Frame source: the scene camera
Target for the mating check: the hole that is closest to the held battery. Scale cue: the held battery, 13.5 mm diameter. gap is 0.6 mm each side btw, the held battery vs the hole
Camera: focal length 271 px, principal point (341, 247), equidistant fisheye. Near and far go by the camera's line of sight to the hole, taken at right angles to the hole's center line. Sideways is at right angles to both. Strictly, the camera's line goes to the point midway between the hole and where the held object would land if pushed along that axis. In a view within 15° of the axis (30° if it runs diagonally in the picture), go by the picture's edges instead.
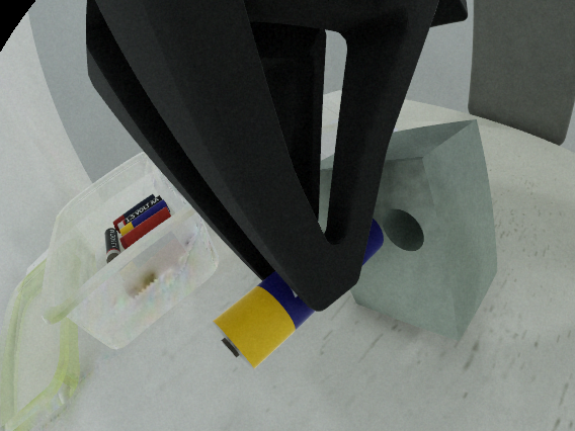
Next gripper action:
Swing the held battery's rear end 5.7° to the far side, pivoting on its leading end. Move the held battery 7 mm toward the bottom of the picture and 5 mm to the near side. Then guide it straight in.
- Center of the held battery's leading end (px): (364, 231)
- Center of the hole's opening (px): (402, 230)
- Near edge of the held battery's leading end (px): (375, 219)
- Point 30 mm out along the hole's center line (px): (332, 297)
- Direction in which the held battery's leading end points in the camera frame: [0.62, -0.53, 0.57]
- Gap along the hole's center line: 7 mm
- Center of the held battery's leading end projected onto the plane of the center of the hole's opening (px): (378, 219)
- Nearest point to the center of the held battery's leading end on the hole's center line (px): (389, 243)
